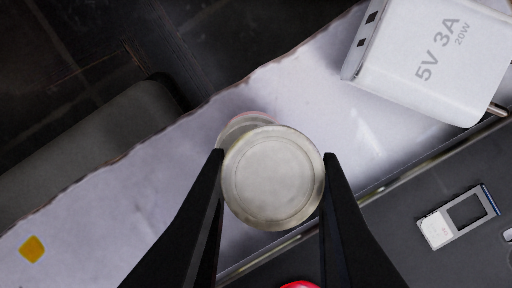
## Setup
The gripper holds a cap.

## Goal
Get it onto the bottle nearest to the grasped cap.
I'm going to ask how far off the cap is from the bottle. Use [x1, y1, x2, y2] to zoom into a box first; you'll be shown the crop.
[150, 70, 360, 280]
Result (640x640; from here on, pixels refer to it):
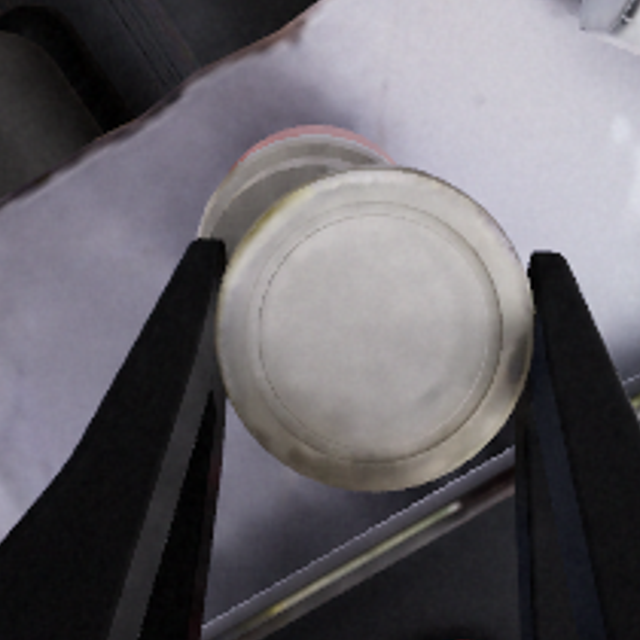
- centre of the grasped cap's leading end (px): [374, 315]
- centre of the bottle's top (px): [313, 277]
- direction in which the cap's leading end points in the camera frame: [0.06, -0.10, 0.99]
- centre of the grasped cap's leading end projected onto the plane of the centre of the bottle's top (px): [373, 306]
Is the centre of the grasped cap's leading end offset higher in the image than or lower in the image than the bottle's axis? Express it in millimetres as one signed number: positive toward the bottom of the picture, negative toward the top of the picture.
3
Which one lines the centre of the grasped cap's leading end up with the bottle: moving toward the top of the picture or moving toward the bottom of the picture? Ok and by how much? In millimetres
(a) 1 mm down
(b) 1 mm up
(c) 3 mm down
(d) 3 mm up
d
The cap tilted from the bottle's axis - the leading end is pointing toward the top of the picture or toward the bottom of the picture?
down
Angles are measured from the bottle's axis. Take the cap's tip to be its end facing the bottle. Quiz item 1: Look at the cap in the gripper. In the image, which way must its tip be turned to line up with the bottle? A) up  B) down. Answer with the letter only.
A
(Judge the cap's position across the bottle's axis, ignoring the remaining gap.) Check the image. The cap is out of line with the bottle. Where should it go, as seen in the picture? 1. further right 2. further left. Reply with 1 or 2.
2
